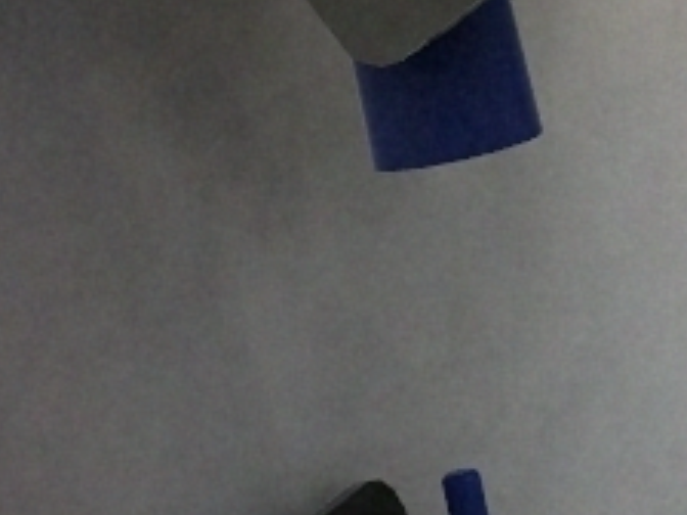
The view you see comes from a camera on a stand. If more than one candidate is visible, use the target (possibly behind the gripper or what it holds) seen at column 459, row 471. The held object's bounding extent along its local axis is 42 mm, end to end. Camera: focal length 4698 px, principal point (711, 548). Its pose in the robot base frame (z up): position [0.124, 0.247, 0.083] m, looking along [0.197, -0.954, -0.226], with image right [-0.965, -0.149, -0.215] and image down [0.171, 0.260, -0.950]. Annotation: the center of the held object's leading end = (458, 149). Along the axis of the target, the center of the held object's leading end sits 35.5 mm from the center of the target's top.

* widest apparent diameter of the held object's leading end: 173 px
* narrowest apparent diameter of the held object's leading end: 23 px
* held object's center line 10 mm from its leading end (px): (438, 59)
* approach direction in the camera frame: [0.21, 0.95, 0.23]
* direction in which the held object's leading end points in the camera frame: [0.21, 0.95, 0.22]
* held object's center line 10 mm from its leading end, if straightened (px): (437, 60)
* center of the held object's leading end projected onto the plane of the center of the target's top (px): (531, 460)

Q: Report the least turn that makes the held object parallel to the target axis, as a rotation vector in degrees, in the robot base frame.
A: [0, 0, 0]

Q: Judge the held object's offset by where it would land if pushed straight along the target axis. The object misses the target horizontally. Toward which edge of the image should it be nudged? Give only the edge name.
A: left

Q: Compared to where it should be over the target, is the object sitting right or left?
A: right

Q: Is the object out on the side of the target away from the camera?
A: No

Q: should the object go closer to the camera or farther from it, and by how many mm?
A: farther from the camera, 3.2 mm

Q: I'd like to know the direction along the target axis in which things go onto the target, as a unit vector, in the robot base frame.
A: [0.00, 0.00, -1.00]

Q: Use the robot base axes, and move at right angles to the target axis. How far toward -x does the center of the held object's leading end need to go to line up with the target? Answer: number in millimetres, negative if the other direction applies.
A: -8.5
